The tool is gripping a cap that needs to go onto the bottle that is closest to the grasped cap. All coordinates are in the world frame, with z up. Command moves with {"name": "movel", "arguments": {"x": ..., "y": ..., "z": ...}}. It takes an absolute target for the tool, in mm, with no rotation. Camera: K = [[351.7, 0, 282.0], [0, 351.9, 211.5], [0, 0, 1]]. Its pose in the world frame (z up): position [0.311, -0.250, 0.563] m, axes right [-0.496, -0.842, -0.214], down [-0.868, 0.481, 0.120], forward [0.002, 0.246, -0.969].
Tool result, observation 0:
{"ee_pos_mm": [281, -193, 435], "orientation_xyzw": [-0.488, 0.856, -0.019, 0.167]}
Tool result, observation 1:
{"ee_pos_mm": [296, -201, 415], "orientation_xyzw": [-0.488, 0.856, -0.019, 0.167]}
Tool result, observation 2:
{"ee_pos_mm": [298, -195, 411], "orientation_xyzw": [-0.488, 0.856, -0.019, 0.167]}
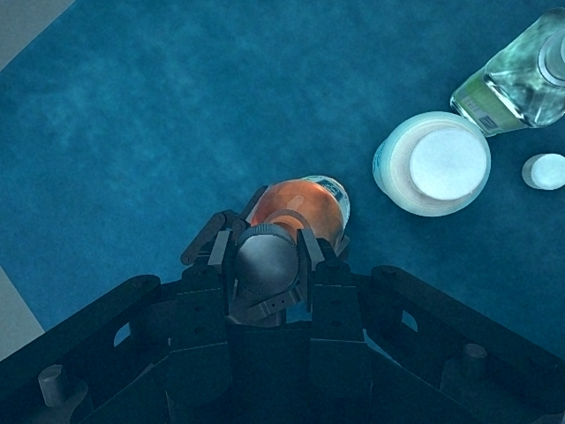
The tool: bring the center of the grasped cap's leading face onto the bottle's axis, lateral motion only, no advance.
{"name": "movel", "arguments": {"x": 298, "y": -195, "z": 411}}
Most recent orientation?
[-0.488, 0.856, -0.019, 0.167]
